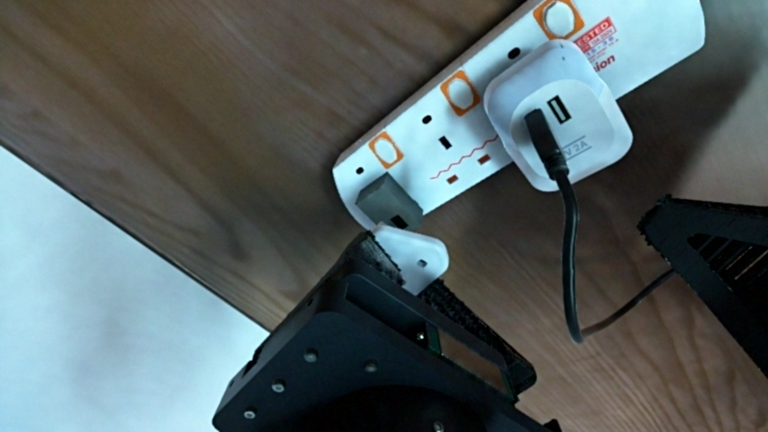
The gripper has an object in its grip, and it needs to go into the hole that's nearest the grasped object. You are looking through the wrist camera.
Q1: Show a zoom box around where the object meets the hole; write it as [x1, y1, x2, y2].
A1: [340, 160, 440, 260]
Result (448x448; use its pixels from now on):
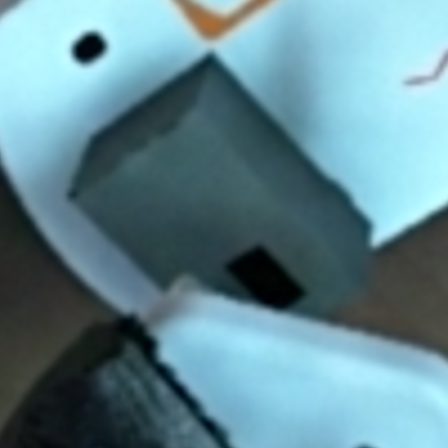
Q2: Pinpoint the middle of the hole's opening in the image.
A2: (266, 280)
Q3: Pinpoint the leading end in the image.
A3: (202, 291)
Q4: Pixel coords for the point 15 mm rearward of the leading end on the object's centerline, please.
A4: (185, 362)
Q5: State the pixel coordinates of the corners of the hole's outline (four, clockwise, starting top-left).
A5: (222, 266), (259, 243), (309, 294), (272, 316)
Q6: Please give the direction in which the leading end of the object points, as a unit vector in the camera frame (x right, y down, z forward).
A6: [0.15, -0.57, 0.81]
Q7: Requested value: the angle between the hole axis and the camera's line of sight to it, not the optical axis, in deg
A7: 37.9°
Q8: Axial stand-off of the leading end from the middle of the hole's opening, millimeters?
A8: 11.9 mm
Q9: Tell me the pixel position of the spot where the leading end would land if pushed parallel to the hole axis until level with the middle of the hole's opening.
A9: (215, 238)
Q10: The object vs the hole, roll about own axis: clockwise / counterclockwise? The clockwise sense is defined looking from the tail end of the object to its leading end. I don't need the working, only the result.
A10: counterclockwise
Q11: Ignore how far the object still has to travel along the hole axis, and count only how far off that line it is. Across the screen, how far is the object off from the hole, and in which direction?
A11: 8.1 mm to the left
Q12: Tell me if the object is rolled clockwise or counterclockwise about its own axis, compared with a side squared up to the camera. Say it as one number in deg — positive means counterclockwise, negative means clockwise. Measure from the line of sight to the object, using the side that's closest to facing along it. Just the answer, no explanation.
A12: -23.4
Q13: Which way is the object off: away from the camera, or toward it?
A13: toward
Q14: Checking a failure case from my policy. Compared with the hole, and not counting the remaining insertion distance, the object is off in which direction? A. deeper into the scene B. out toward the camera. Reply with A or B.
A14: B
